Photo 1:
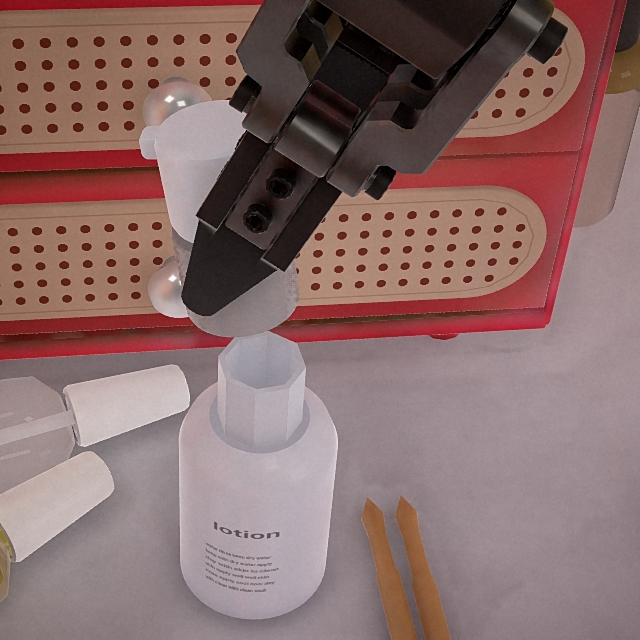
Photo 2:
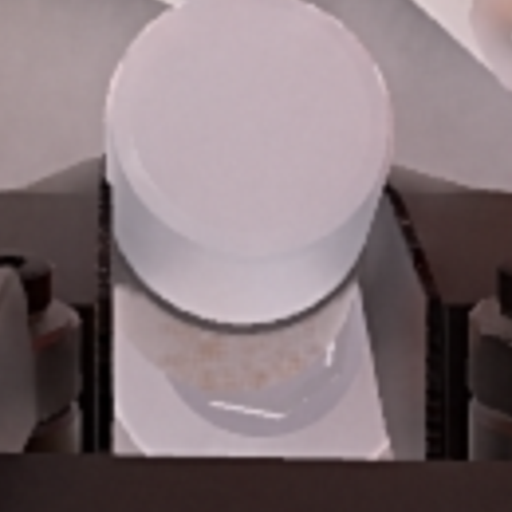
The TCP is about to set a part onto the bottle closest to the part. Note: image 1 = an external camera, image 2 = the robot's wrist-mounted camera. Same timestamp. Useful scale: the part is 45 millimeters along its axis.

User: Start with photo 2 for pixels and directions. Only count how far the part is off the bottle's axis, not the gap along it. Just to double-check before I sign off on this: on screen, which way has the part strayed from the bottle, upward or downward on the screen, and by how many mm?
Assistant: Upward, 3.8 mm
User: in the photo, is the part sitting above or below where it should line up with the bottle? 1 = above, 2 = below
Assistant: 1
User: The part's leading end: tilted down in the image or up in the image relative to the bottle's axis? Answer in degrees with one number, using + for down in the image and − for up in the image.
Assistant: 11
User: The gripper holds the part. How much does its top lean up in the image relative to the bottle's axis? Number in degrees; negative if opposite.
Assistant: 11
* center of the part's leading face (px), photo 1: (243, 303)
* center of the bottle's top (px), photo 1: (262, 361)
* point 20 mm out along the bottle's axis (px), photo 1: (265, 298)
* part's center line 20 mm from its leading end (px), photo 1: (230, 228)
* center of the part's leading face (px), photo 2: (227, 266)
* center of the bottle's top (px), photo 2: (261, 317)
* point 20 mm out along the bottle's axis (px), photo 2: (262, 305)
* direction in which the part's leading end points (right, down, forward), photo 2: [0.03, 0.49, 0.87]
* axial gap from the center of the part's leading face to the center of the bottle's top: 20.3 mm
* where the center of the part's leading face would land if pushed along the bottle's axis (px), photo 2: (229, 281)
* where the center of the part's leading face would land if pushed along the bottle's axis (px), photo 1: (241, 367)
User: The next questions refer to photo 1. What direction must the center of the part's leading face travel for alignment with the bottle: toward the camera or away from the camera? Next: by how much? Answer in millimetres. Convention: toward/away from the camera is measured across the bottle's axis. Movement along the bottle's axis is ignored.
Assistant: away, 2.0 mm
